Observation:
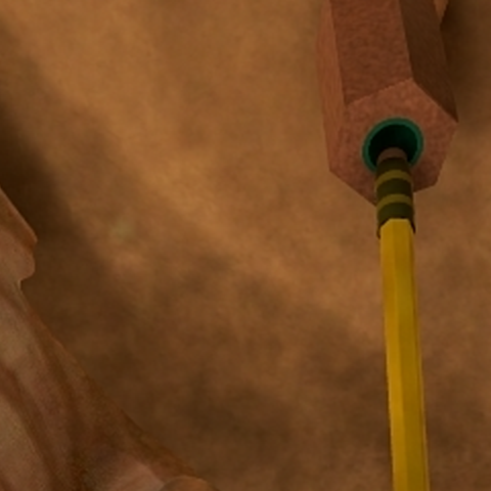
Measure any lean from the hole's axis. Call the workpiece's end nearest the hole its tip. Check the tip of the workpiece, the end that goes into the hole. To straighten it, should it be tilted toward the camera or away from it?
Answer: Away from it

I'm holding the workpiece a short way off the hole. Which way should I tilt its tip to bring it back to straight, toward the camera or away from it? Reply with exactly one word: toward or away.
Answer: away

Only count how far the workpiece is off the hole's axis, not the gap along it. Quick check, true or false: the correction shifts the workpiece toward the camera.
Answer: True

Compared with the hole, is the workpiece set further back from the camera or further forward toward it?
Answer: Further back

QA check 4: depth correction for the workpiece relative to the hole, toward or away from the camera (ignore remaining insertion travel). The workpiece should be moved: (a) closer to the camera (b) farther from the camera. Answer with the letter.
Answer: a

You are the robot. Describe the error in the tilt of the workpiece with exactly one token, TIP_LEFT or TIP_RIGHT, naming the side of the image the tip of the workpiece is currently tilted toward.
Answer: TIP_RIGHT

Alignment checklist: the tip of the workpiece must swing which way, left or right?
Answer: left
